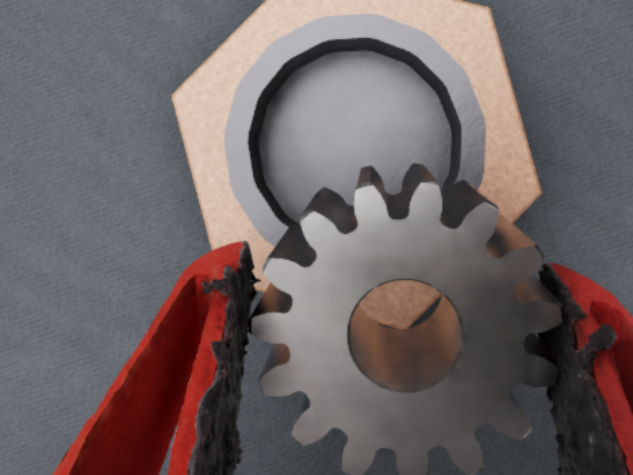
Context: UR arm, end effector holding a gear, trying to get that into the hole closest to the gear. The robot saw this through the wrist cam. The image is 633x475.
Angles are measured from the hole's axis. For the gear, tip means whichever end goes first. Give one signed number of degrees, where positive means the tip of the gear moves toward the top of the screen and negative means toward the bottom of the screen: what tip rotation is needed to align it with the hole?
-5
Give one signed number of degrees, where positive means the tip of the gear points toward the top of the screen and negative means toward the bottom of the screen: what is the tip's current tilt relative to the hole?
5
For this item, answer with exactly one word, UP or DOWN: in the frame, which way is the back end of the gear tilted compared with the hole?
DOWN
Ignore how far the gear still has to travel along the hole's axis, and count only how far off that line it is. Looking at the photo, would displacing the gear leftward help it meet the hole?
Yes
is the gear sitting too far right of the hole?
yes
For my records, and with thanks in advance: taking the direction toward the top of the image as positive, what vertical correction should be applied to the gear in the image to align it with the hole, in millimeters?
+25.3 mm
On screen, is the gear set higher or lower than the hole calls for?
lower
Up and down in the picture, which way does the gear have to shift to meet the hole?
Up
